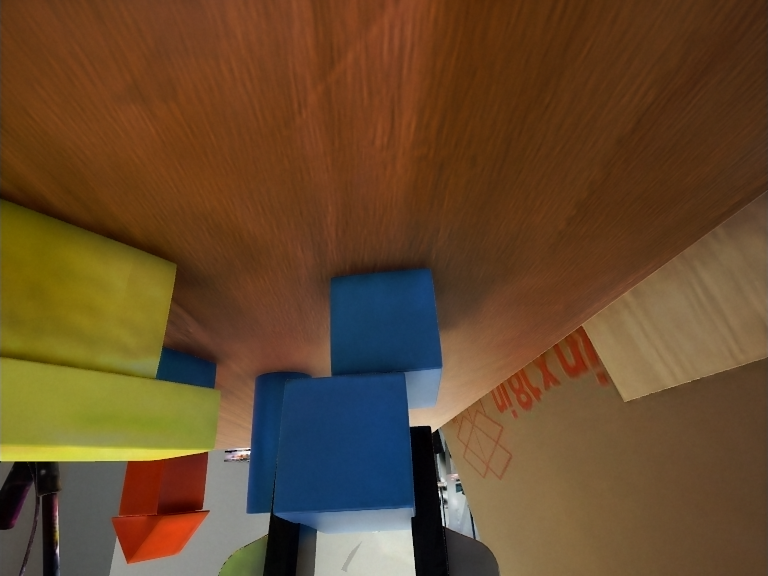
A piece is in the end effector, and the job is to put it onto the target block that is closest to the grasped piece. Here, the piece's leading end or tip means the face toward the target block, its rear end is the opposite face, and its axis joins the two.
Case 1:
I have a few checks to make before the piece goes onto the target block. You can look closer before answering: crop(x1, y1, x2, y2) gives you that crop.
crop(100, 176, 500, 576)
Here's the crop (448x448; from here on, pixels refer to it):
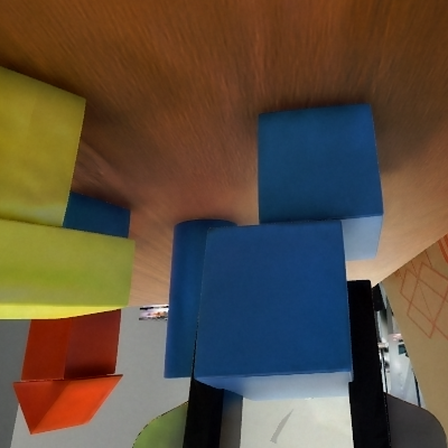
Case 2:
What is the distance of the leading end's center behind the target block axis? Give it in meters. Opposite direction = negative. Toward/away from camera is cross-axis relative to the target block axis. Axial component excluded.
-0.003
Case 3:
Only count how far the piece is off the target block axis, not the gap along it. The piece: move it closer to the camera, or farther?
Farther
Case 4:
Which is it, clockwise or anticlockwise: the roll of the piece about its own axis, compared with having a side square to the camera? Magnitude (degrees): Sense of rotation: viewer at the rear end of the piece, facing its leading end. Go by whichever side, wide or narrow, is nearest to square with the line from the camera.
7° anticlockwise
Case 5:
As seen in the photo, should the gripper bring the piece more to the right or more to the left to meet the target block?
It should bring it more to the right.
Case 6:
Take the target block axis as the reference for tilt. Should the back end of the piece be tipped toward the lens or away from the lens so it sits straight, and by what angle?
Away from the lens, 9°
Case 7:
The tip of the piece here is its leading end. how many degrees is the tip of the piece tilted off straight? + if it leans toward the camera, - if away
-9°
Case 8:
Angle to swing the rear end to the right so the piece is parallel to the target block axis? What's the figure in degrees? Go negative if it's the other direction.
1
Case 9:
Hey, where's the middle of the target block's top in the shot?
[328, 245]
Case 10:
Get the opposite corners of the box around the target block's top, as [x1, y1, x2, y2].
[256, 214, 386, 265]
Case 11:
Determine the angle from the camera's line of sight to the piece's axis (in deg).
73
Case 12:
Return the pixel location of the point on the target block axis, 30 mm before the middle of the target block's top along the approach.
[337, 366]
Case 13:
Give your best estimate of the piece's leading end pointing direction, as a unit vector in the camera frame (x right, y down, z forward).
[-0.04, -0.83, 0.56]
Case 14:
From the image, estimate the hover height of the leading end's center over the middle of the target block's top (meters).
0.005
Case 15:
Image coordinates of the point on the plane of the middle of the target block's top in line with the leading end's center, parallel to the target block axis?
[289, 245]
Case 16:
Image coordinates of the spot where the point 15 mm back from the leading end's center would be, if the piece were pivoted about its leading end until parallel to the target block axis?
[292, 326]
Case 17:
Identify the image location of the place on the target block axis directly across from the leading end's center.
[330, 264]
